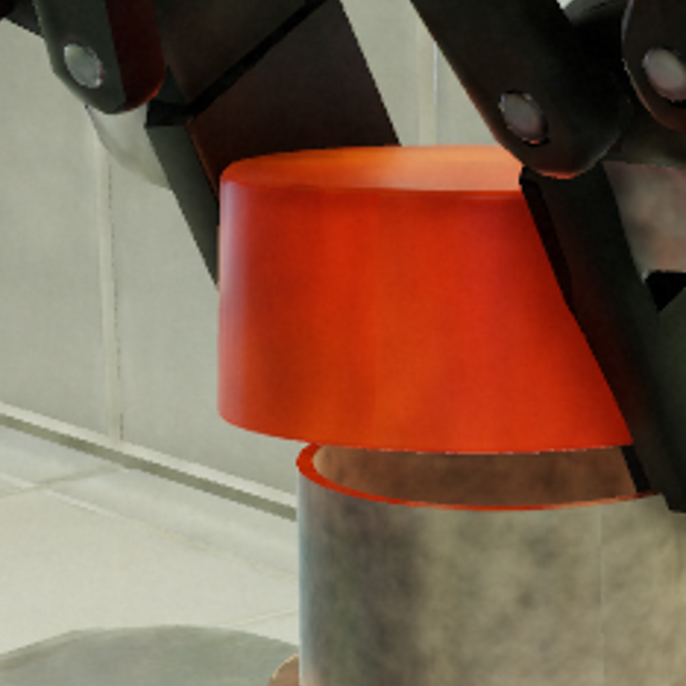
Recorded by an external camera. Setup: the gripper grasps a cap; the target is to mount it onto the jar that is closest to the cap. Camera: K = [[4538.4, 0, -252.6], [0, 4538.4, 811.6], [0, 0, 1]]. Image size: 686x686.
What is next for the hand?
Tilt the cap's upper end 2.6 degrees left and 5.1 degrees closer to the camera, pivoting on its leading end. Move the cap 4.5 mm right and 0.8 mm closer to the camera. Then guide it straight on.
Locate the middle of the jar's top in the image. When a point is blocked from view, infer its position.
(510, 453)
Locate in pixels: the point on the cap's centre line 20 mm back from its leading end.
(464, 194)
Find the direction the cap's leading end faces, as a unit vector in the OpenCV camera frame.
[0.01, 0.97, 0.23]
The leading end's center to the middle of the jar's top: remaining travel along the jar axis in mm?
3.4 mm
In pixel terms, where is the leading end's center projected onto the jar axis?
(509, 416)
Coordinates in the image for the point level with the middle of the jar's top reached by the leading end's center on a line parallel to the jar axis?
(459, 453)
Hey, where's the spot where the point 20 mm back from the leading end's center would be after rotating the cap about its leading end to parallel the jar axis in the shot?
(454, 197)
